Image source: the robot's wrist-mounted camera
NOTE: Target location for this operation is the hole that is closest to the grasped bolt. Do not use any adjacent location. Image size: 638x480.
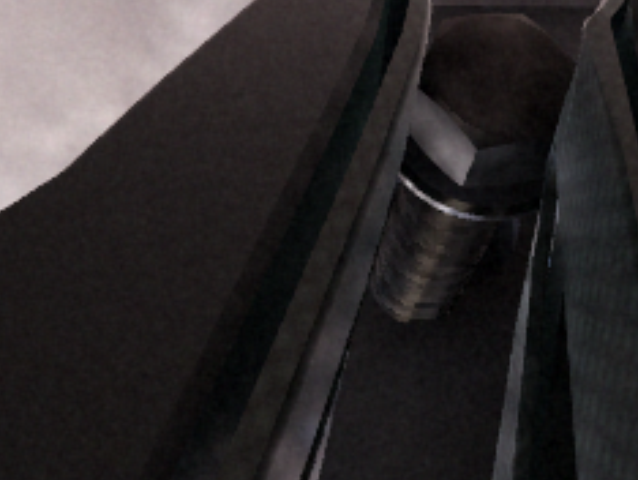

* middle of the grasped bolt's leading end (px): (415, 282)
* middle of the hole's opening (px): (446, 224)
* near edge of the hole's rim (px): (456, 291)
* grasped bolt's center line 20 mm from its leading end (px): (460, 178)
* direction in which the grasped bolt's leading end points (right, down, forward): [-0.15, 0.50, 0.85]
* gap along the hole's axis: 1.7 mm
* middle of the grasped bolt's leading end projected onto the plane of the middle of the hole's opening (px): (416, 290)
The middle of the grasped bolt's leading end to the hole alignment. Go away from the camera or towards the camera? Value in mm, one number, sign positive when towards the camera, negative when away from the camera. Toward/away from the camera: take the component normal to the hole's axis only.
-6.4
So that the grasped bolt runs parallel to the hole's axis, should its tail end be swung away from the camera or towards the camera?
away
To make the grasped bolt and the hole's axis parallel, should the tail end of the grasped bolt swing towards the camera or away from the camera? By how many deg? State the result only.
2° away
